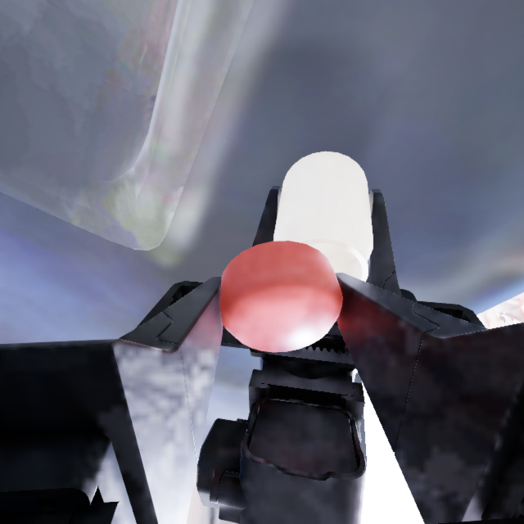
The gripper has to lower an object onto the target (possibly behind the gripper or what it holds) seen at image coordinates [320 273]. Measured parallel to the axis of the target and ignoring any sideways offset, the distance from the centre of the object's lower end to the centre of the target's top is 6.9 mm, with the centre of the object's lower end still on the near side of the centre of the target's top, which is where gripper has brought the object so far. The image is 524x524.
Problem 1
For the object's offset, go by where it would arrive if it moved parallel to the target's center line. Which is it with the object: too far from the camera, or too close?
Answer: Too far from the camera, 1.7 mm.

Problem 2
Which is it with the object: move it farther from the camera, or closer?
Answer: Move it closer to the camera, 1.7 mm.

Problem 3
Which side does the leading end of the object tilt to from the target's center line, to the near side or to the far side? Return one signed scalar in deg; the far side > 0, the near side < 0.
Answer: 4

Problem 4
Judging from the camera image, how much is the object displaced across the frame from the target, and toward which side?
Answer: 15.2 mm toward the left

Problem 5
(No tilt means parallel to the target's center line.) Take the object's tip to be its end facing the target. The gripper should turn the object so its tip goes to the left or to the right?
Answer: So the tip goes to the right.

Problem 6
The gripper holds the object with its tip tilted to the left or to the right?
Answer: The tip is tilted to the left.
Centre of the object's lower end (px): (277, 285)
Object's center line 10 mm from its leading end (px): (280, 306)
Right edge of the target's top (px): (367, 278)
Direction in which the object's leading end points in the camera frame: [-0.07, -0.66, 0.75]
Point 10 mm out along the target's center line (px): (319, 294)
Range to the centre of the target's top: 11.4 cm
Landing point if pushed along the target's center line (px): (279, 272)
